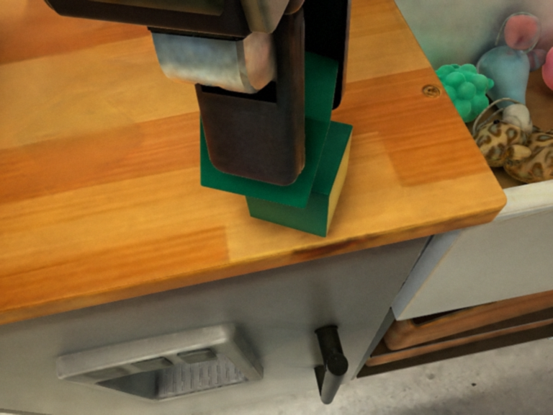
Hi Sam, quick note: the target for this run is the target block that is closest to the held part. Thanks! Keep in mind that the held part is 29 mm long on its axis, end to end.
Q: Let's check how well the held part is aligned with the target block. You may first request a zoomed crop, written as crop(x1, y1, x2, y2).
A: crop(130, 60, 420, 350)
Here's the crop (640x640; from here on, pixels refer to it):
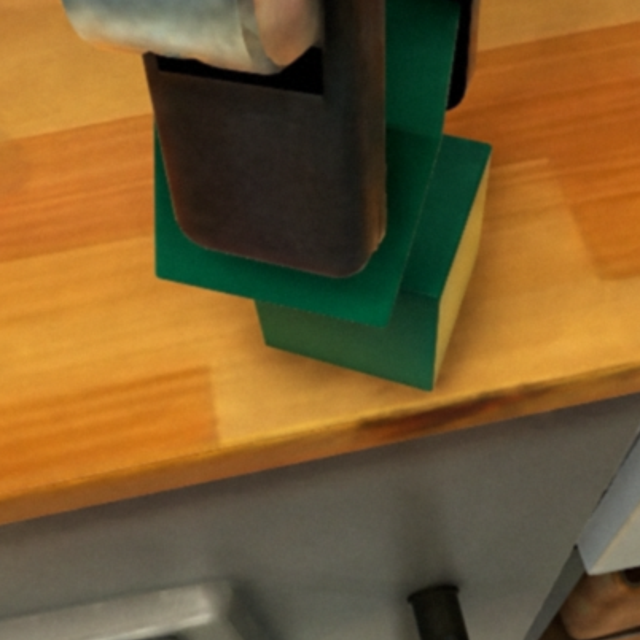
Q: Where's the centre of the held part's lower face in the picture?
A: (293, 228)
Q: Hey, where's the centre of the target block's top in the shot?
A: (368, 193)
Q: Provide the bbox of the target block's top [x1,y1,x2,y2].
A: [236, 102, 494, 300]
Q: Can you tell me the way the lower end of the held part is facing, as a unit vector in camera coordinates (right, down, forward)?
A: [-0.13, 0.66, 0.74]
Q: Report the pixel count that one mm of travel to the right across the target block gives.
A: 6.9
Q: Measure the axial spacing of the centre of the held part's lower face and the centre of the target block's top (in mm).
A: 8 mm
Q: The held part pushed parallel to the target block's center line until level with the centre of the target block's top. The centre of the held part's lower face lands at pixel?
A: (298, 260)
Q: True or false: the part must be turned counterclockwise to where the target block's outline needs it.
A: False
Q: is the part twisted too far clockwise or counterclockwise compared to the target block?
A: counterclockwise
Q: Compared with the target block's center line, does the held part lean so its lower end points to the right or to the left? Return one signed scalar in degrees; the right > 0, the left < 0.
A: -12
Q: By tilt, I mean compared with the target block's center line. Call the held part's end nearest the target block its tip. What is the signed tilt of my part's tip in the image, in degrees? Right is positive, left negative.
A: -12°
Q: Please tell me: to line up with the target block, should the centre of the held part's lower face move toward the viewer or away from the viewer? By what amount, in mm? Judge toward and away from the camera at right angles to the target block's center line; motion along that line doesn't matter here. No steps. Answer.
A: Away, 11 mm
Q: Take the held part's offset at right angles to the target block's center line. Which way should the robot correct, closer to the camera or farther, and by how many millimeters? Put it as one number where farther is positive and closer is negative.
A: +11 mm
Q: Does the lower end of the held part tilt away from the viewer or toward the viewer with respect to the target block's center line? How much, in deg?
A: Toward, 10°
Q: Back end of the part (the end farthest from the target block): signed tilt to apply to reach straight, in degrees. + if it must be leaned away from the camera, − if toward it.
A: -10°
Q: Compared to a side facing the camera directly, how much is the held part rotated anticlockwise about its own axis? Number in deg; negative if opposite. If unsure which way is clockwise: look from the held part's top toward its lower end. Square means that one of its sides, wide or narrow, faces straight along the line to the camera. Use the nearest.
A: -6
